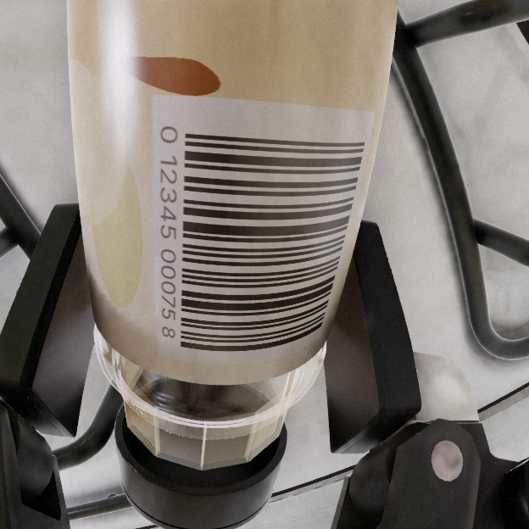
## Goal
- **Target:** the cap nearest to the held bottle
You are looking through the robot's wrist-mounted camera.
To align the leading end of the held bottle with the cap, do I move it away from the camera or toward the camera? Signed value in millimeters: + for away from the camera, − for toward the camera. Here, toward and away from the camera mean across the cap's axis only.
+1.9
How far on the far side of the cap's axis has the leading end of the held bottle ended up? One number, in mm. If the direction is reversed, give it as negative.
-1.9
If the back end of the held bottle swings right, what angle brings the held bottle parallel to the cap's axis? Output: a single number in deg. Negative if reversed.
0
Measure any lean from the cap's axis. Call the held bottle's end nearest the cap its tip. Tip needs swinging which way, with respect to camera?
Toward the camera.
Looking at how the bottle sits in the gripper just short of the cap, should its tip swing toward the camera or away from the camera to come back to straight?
Its tip should swing 9° toward the camera.
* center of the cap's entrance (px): (202, 424)
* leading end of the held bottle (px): (205, 399)
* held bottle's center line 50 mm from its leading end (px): (221, 187)
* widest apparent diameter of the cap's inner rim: 159 px
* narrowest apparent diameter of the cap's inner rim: 111 px
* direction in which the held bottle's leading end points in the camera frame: [-0.03, 0.78, 0.63]
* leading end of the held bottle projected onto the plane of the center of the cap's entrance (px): (202, 429)
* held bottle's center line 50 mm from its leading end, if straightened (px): (222, 177)
